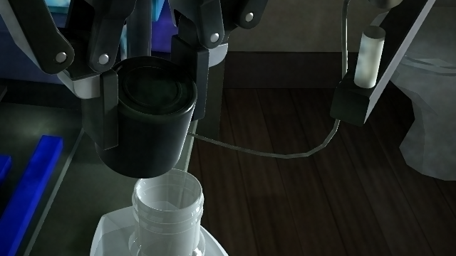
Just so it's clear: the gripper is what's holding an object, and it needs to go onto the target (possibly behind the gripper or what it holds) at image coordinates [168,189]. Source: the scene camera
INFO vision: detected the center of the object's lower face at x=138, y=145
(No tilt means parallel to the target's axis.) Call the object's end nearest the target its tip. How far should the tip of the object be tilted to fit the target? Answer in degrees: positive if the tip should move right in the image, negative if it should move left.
+9°
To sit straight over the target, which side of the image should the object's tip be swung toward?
Right
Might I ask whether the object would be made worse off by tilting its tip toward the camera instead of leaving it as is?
No
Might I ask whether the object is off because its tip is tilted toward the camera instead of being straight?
No
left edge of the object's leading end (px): x=94, y=140
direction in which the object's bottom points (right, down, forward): [-0.24, 0.67, 0.70]
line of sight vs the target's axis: 50°
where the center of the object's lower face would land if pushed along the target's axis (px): x=138, y=188
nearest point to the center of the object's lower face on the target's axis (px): x=169, y=146
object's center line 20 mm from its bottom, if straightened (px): x=138, y=111
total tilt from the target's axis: 15°
